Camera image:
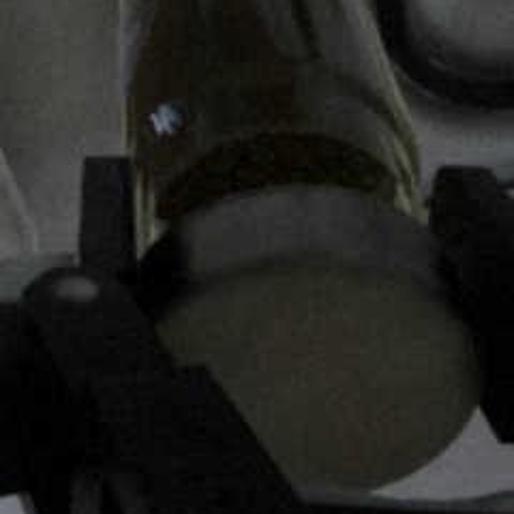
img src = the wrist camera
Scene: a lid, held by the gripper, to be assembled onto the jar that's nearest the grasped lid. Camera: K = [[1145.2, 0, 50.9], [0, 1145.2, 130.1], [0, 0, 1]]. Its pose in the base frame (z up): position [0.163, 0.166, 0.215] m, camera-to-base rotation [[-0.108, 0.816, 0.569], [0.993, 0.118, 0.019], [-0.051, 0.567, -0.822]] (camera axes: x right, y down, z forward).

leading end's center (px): (289, 317)
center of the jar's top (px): (279, 238)
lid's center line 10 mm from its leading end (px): (298, 370)
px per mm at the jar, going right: 7.2
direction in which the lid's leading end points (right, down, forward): [0.06, -0.56, 0.83]
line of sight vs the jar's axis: 40 degrees
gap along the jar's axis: 11 mm
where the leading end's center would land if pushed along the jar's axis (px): (280, 263)

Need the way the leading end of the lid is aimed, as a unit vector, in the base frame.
[0.01, 0.01, -1.00]

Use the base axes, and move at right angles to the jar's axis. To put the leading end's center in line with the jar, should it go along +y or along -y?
-y

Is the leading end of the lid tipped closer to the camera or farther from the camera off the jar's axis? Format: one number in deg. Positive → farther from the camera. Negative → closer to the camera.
1

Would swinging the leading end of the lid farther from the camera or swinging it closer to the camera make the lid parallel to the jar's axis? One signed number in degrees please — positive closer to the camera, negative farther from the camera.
1

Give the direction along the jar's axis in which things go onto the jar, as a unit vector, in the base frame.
[0.00, 0.00, -1.00]

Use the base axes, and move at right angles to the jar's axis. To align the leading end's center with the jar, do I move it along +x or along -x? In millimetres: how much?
-x, 4 mm

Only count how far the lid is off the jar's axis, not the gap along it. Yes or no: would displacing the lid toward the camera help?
Yes

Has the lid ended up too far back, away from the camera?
Yes
